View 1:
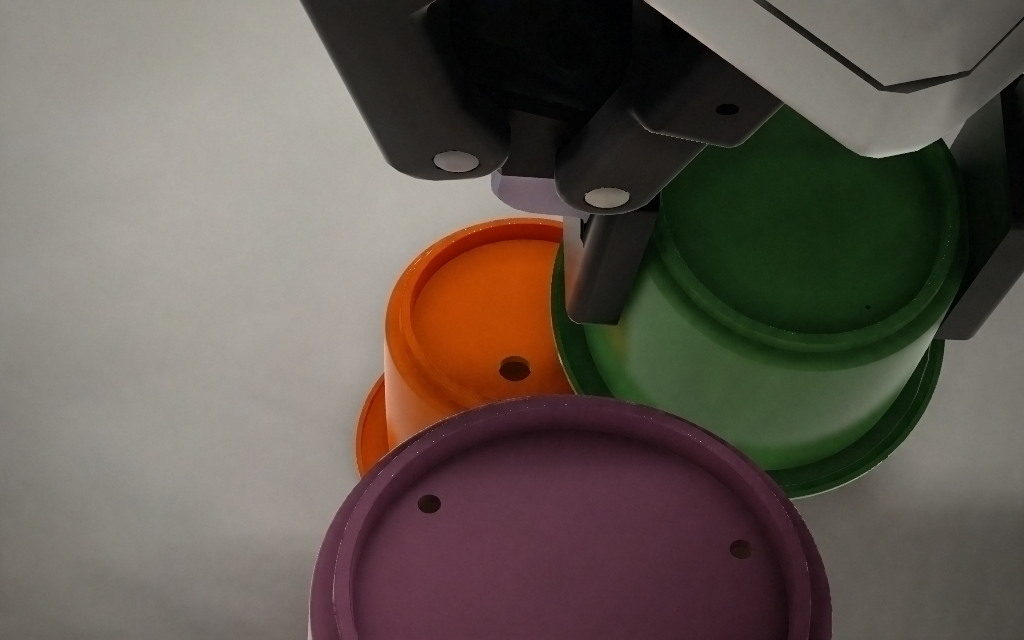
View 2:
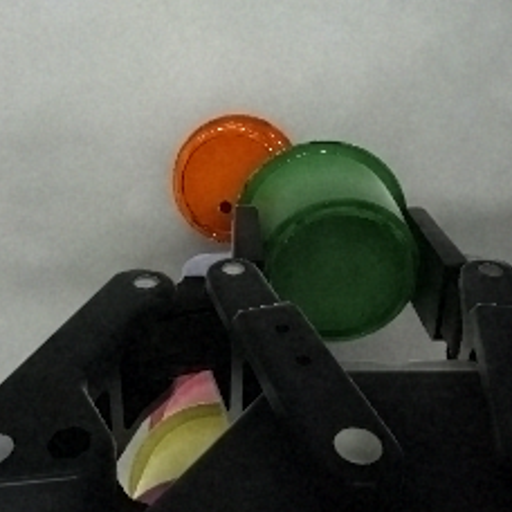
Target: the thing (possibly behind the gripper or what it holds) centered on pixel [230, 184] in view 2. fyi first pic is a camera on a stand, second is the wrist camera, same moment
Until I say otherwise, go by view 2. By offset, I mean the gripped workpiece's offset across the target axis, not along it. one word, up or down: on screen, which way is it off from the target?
down

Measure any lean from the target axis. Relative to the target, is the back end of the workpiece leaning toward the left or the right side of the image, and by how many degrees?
Toward the right side, 5 degrees

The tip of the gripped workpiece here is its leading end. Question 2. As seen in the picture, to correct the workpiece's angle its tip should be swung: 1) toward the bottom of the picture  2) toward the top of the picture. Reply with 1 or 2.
1

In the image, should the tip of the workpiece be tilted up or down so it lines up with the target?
down

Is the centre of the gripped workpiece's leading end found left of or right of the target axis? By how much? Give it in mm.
29.4 mm right

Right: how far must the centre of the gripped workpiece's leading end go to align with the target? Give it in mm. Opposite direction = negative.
-29.4

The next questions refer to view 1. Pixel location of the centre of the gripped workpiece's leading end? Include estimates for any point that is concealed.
(746, 315)

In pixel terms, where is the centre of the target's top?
(527, 309)

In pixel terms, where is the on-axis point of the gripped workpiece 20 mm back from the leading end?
(777, 255)

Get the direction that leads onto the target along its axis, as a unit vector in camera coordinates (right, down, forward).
[-0.02, 0.65, 0.76]

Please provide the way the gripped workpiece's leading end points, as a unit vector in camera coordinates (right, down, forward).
[-0.12, 0.39, 0.91]

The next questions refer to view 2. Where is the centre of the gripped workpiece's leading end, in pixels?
(319, 222)

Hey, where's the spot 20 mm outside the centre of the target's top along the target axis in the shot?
(224, 187)

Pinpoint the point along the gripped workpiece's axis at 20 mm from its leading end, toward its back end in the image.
(329, 250)

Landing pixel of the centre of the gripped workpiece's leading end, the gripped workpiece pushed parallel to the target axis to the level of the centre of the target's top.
(317, 218)

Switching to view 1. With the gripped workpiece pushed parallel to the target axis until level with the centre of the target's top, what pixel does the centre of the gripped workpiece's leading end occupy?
(738, 367)

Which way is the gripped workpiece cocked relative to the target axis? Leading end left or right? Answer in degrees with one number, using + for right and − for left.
-7

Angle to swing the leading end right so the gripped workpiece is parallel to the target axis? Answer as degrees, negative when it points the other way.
7
